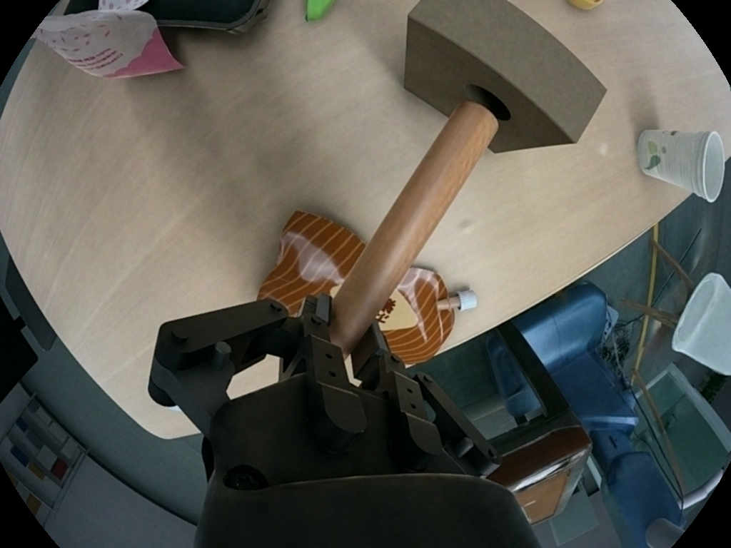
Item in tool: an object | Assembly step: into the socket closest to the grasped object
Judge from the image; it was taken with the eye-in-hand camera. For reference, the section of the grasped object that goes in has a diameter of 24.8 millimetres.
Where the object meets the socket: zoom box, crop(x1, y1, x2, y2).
crop(380, 80, 580, 280)
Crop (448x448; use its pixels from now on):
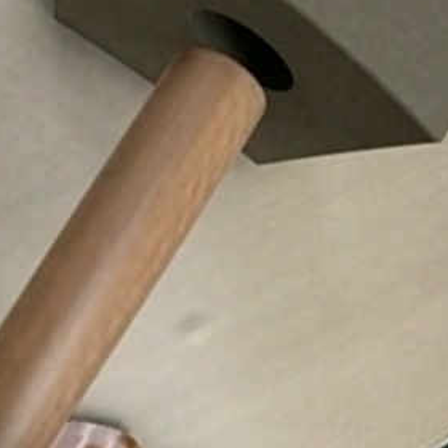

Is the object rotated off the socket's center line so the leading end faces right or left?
left

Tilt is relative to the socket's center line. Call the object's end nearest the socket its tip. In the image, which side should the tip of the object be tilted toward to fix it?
Right

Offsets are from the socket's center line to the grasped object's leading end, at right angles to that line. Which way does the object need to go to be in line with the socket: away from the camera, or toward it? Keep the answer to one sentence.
It needs to go toward the camera.

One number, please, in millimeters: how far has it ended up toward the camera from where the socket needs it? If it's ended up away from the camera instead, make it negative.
-1.7 mm

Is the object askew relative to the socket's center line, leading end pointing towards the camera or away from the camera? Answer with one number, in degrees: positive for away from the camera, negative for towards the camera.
+8.0
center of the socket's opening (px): [239, 51]
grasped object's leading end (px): [223, 77]
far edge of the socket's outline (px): [228, 67]
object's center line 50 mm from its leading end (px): [118, 241]
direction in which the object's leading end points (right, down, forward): [0.53, -0.82, -0.21]
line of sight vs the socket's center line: 67.8°
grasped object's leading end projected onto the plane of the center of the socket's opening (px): [240, 54]
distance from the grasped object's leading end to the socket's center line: 1.8 mm
